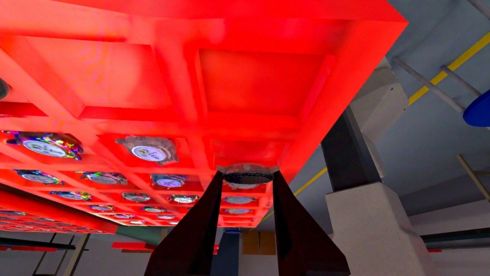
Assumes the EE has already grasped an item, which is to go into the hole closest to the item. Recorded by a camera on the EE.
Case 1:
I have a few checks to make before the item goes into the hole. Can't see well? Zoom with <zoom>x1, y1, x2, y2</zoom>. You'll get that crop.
<zoom>180, 80, 340, 240</zoom>
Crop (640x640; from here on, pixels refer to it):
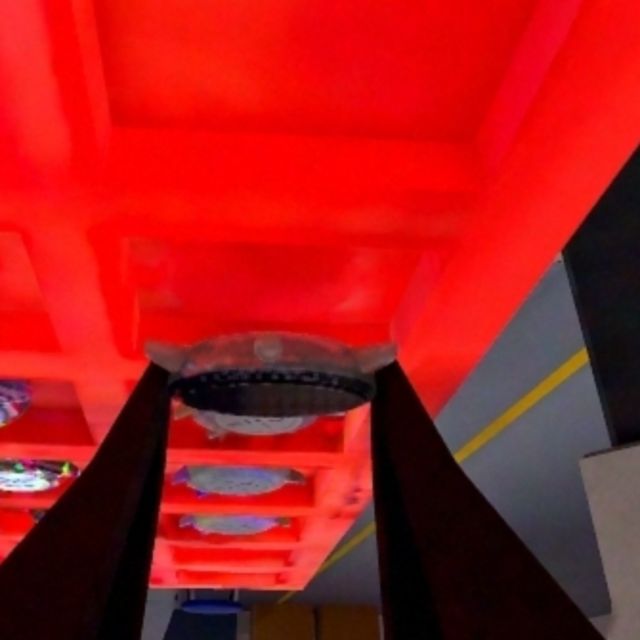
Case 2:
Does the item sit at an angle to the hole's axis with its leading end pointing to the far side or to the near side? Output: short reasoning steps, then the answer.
Leading end at (271, 349)
10 mm back along its center line: (271, 397)
If it were straight, that would be at (271, 394)
The difference has a component of 3.2 px to the far side
At about 1.81 px/mm, that's 3.2 / 1.81 = 1.8 mm
Its rear end leans asin(1.8 / 10) = 10° that way, so its leading end points to the near side
Answer: Near side
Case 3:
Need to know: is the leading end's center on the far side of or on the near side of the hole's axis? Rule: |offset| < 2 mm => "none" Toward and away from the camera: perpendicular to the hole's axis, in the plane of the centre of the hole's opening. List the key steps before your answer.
Leading end at (271, 349), hole at (273, 308)
Gap along the axis ≈ 13.0 mm
Pushed straight in, it lands at (271, 295)
Its miss has a component of 13.2 px to the near side
Scale that way ≈ 2.12 px/mm
Offset = 13.2 / 2.12 = 6.2 mm
Answer: Near side
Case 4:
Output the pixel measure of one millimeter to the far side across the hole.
2.1
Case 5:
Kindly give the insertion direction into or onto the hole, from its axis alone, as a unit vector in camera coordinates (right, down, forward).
[0.01, -0.83, 0.56]
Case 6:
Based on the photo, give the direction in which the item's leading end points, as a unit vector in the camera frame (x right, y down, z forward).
[0.02, -0.92, 0.40]
